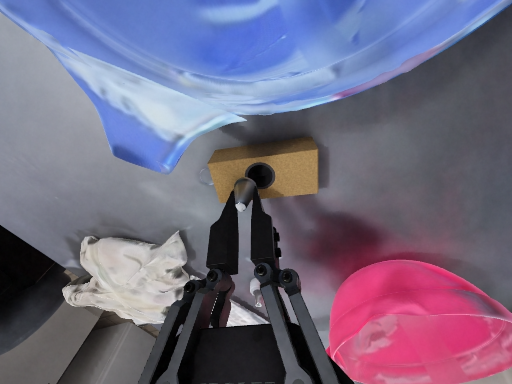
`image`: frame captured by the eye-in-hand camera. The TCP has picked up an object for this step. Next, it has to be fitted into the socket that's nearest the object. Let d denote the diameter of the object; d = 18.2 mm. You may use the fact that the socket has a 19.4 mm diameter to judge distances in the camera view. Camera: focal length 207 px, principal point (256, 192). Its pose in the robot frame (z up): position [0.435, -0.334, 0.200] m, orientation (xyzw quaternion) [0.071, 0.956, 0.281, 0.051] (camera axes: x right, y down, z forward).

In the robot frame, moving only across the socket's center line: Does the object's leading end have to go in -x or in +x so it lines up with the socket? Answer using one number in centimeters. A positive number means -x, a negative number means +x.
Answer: 1.3
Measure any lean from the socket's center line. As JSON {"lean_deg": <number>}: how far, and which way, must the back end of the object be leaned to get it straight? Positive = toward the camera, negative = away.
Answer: {"lean_deg": -5}
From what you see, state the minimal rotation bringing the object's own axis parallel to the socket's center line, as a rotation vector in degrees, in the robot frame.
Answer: [-5, 0, 0]
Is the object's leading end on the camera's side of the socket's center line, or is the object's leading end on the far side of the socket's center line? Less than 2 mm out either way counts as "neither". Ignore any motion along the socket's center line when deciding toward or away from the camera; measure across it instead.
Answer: far side
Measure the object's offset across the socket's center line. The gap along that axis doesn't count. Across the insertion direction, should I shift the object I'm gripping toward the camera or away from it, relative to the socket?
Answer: I should shift it toward the camera.
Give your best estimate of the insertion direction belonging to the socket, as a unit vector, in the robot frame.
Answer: [0.00, 0.00, -1.00]
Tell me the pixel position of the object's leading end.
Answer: (245, 187)
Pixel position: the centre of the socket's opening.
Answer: (260, 176)
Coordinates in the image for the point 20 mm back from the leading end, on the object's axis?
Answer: (242, 200)
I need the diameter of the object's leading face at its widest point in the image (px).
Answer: 23
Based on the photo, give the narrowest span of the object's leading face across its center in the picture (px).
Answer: 20
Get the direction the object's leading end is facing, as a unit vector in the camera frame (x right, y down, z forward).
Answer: [0.07, -0.47, 0.88]
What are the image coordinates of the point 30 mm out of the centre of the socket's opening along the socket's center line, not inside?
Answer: (258, 198)
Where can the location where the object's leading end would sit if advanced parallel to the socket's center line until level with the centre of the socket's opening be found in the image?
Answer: (245, 186)
